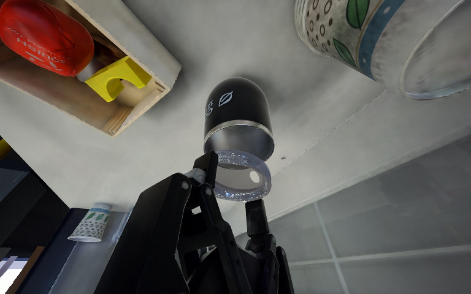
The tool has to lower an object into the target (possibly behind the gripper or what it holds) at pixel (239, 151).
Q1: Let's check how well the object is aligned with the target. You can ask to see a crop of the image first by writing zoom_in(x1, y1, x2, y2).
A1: zoom_in(170, 70, 310, 210)
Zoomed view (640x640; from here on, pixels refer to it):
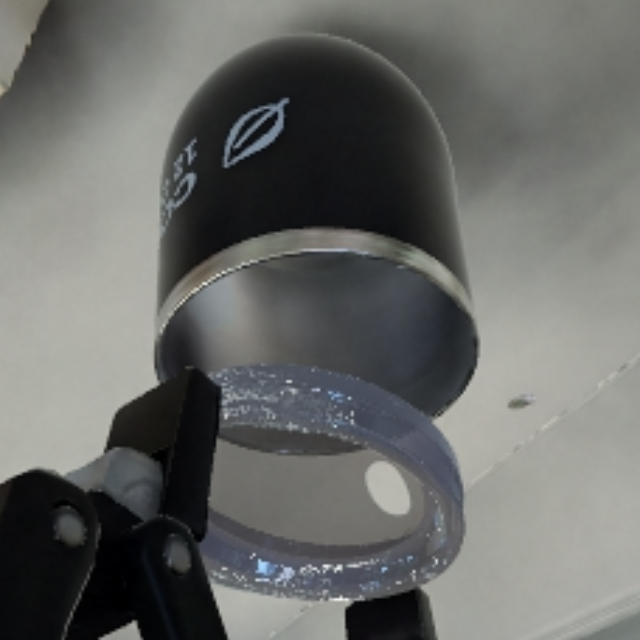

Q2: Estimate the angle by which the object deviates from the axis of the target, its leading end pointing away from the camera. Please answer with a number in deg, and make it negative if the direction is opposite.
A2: 4

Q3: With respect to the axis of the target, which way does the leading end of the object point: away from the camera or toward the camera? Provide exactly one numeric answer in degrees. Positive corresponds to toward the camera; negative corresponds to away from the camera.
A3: -4

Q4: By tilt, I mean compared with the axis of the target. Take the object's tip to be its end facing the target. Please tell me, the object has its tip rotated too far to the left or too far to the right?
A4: Too far to the right.

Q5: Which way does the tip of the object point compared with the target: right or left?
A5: Right

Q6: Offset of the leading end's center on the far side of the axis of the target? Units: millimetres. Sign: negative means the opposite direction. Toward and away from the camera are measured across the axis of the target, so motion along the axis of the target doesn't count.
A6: 11
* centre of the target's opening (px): (316, 370)
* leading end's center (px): (301, 466)
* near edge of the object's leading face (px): (297, 359)
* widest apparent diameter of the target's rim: 314 px
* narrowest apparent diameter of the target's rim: 196 px
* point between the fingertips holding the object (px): (291, 475)
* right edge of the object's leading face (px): (460, 485)
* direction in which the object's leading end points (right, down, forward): [0.17, -0.71, 0.69]
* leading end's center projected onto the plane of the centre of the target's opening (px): (299, 397)
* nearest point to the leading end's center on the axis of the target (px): (320, 440)
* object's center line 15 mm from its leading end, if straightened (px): (303, 524)
